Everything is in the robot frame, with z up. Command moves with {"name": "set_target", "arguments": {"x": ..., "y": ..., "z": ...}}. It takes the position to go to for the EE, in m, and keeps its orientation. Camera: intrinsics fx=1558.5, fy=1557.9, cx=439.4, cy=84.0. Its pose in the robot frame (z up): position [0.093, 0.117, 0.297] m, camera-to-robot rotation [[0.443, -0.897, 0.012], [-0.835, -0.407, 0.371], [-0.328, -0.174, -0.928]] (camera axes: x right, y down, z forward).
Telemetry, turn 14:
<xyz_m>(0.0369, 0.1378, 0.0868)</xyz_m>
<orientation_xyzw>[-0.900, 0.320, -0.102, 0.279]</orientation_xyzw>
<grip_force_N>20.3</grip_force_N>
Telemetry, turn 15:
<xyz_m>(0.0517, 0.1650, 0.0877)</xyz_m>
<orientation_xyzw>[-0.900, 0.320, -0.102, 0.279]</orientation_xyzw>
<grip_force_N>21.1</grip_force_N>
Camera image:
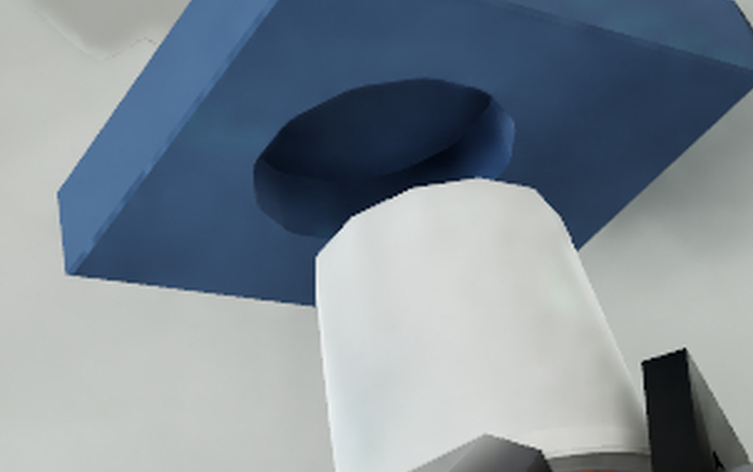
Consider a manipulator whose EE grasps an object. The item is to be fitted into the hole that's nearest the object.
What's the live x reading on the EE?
0.0517

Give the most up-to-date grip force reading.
21.1 N

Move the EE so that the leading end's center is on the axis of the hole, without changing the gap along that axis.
{"name": "set_target", "arguments": {"x": 0.0519, "y": 0.1681, "z": 0.0945}}
